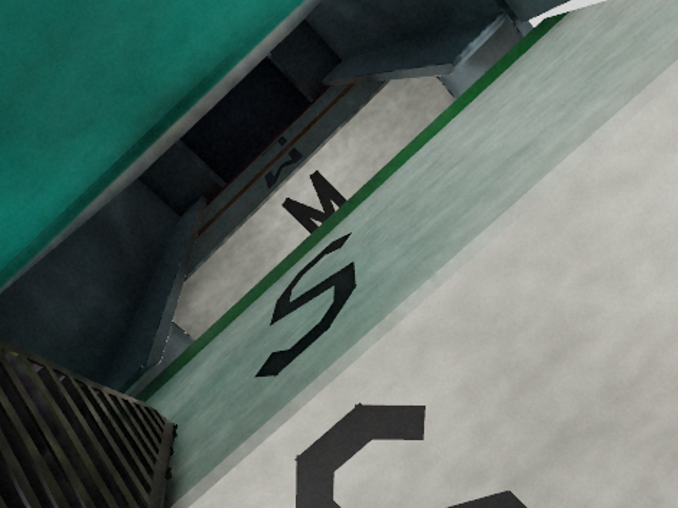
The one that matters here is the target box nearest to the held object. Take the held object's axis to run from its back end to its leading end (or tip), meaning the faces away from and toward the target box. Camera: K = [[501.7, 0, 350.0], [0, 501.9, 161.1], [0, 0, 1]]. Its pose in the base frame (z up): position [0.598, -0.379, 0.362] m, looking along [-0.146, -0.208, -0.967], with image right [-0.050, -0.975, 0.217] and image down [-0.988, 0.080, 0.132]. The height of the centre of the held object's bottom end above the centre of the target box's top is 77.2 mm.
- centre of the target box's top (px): (327, 215)
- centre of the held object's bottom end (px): (382, 287)
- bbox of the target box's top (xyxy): [151, 49, 486, 380]
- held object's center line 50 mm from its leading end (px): (411, 430)
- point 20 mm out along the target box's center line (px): (337, 229)
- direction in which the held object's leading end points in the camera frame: [-0.02, -0.17, 0.99]
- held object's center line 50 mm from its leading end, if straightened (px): (477, 415)
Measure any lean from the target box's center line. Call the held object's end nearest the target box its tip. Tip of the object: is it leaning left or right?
Right.
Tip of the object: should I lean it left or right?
Left.
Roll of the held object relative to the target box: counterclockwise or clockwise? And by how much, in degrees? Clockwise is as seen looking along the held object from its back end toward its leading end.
0°
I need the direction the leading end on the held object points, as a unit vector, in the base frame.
[0.02, -0.20, -0.98]
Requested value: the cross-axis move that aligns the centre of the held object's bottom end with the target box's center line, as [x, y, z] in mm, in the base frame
[-0.8, 0.0, 0.0]
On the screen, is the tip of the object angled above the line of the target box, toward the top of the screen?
Yes
